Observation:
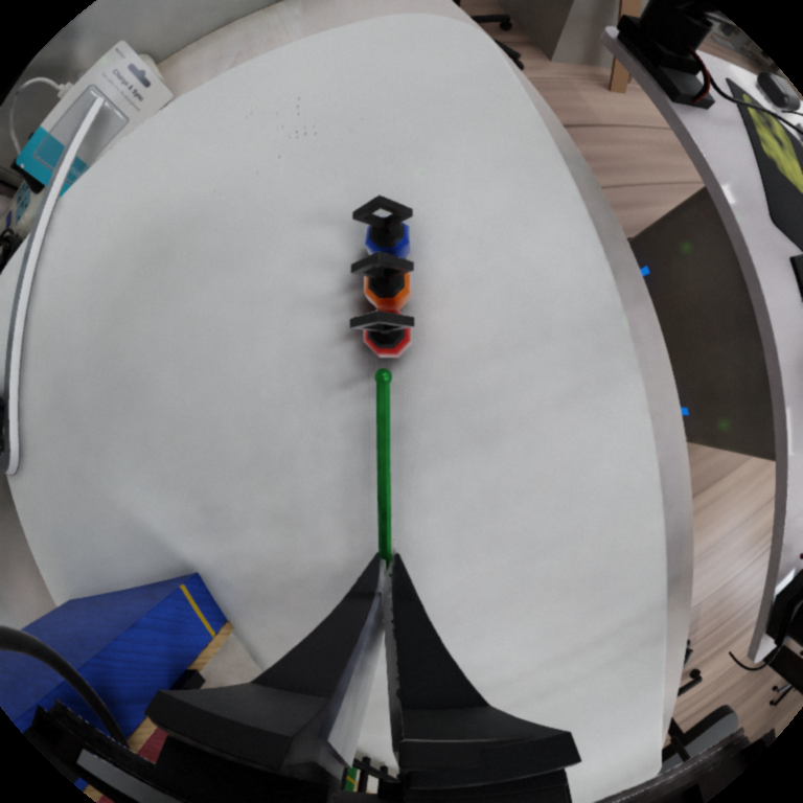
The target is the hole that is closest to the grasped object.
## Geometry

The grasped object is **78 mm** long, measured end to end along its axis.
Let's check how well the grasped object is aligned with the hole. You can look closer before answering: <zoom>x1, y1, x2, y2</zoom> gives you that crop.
<zoom>250, 170, 530, 450</zoom>
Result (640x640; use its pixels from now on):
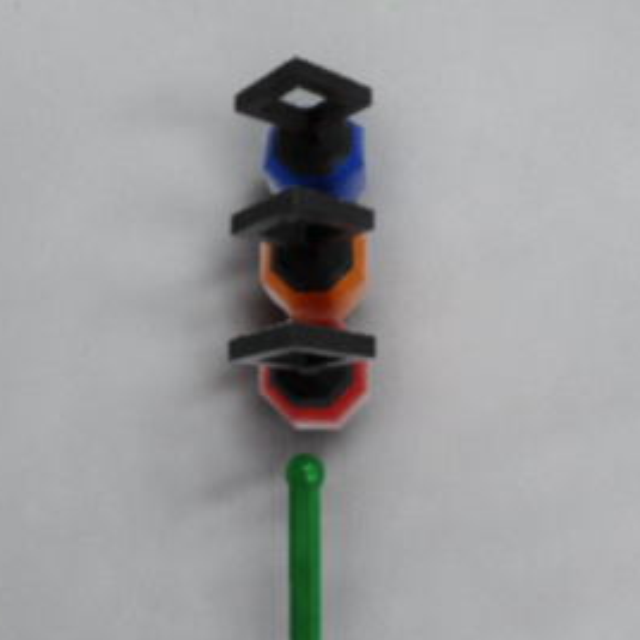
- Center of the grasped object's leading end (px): (304, 452)
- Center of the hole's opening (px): (301, 231)
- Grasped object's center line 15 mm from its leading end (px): (305, 568)
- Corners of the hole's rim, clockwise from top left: (256, 233), (296, 216), (347, 230), (306, 245)
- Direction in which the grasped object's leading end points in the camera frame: [-0.01, -1.00, 0.02]
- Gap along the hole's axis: 28.9 mm
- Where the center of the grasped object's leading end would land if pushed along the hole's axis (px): (304, 239)
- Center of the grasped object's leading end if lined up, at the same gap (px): (301, 451)
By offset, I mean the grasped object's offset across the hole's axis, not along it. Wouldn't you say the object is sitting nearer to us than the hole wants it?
No
